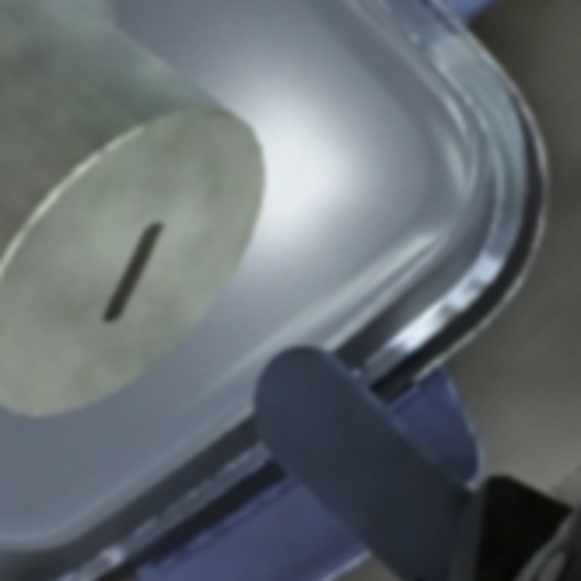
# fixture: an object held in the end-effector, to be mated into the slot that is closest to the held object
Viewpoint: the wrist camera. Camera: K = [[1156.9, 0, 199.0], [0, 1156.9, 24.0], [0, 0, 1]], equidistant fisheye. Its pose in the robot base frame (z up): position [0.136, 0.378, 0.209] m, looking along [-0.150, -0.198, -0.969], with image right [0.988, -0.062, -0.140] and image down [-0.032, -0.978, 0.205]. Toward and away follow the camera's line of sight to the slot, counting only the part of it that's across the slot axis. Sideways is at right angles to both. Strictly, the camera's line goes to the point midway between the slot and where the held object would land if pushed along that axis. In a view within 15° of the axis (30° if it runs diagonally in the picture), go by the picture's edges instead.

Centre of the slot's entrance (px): [132, 273]
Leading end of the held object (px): [266, 370]
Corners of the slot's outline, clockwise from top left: [147, 223], [166, 222], [118, 320], [100, 323]
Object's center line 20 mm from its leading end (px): [363, 462]
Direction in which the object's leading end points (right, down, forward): [-0.61, -0.45, 0.65]
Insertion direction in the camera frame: [-0.67, -0.46, 0.58]
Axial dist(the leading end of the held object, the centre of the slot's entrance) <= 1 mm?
No
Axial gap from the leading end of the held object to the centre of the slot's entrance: 0.0252 m
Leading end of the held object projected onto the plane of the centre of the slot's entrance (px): [148, 268]
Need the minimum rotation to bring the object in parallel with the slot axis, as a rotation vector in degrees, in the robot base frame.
[3, 5, 0]
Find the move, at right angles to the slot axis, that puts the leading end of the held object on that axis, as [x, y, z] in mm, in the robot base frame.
[-1.8, 0.4, 2.7]
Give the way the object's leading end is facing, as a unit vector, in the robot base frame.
[-0.68, 0.35, -0.64]
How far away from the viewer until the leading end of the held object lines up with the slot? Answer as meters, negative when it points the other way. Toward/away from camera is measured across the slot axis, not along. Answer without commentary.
-0.0025
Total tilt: 5.9°
